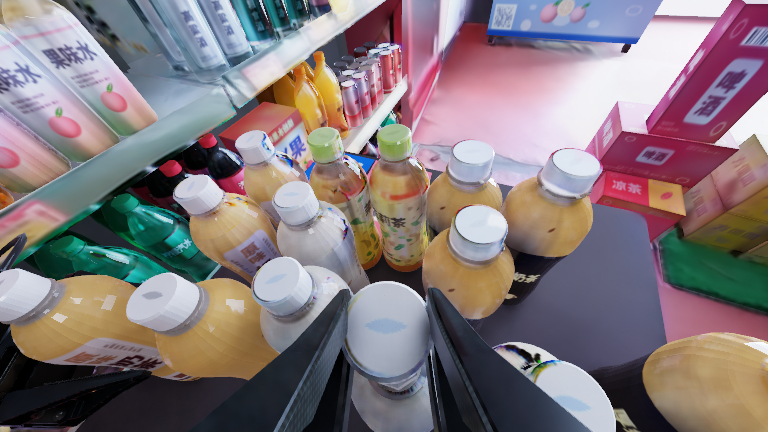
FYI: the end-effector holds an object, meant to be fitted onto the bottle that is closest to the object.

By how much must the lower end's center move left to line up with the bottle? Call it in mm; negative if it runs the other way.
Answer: -0.6
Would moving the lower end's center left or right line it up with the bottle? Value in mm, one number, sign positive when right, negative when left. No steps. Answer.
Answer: 0.6
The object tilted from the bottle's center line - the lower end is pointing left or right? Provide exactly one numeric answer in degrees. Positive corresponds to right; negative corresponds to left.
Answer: 0
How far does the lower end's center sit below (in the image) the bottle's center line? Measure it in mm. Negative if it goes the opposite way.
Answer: -1.5
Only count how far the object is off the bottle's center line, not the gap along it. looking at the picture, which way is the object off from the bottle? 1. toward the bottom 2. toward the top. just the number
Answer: 2
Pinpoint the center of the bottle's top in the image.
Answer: (394,354)
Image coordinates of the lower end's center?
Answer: (388,335)
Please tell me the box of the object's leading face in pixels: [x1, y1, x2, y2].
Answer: [348, 294, 430, 384]
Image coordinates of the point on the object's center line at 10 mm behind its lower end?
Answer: (387,330)
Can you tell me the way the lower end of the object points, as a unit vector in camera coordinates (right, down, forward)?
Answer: [0.07, 0.55, 0.83]
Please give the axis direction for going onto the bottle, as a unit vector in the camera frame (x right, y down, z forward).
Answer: [0.08, 0.61, 0.79]
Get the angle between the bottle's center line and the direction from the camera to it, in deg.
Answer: 10
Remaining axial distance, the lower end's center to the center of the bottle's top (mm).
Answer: Unclear from nearly end-on: about 24 to 39 mm. A side view would settle it.
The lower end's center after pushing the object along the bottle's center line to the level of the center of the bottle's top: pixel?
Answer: (393,351)
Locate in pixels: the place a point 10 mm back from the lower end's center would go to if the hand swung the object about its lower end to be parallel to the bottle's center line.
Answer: (387,328)
